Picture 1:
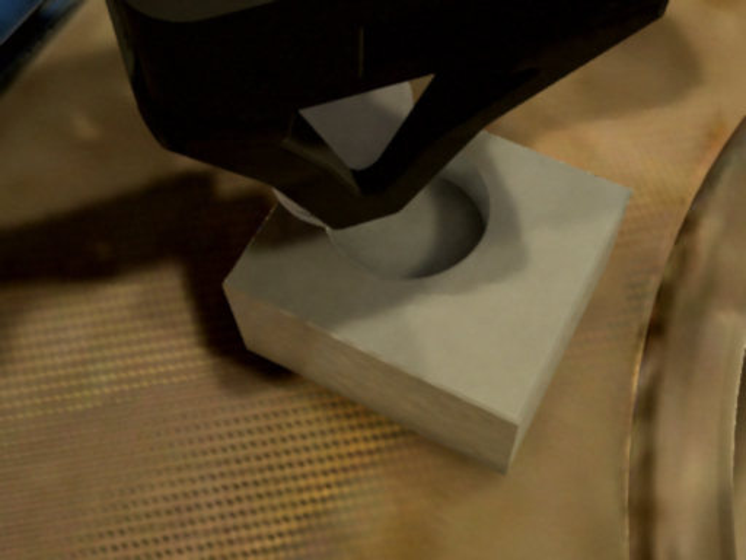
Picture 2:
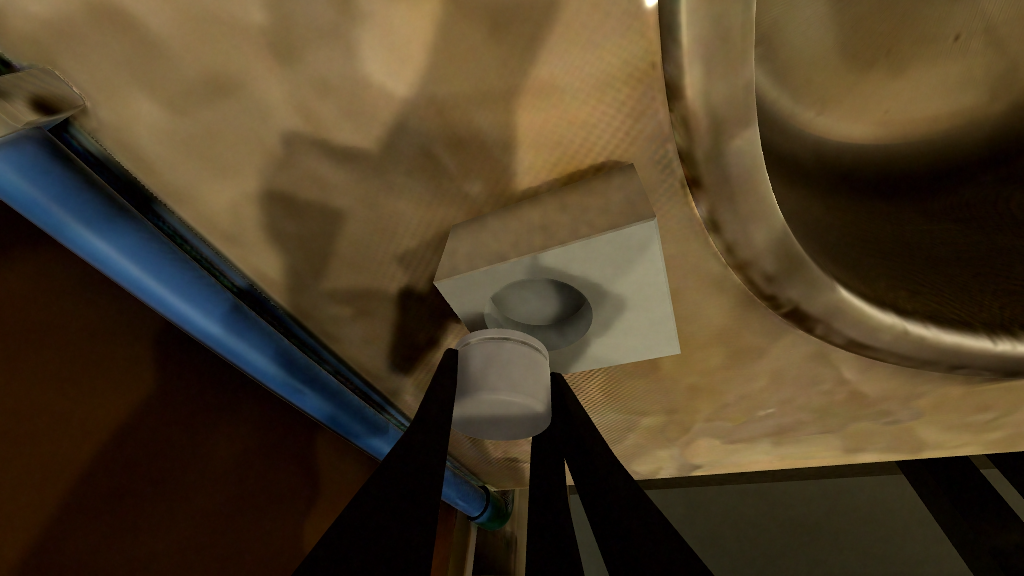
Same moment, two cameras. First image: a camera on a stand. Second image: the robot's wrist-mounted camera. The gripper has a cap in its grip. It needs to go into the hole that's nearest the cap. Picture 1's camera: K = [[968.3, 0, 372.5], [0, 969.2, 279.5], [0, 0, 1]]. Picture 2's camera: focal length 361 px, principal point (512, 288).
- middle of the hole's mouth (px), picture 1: (406, 205)
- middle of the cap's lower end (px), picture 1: (342, 161)
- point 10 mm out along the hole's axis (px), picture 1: (405, 178)
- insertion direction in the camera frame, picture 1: [0.04, 0.47, 0.88]
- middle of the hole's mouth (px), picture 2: (537, 318)
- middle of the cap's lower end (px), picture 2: (500, 356)
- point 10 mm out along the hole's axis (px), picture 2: (537, 342)
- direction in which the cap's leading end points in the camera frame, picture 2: [0.04, -0.73, 0.68]
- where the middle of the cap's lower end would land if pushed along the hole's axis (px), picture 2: (503, 331)
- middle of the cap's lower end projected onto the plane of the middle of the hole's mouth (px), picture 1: (345, 189)
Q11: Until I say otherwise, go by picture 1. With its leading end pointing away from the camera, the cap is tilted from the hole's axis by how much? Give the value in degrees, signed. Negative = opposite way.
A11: 4
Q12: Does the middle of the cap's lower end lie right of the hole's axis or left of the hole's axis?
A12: left
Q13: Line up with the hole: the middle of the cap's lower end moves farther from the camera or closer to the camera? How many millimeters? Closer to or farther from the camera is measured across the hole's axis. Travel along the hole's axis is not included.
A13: 5 mm closer
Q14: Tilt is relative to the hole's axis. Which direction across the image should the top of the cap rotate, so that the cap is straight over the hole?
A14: Right
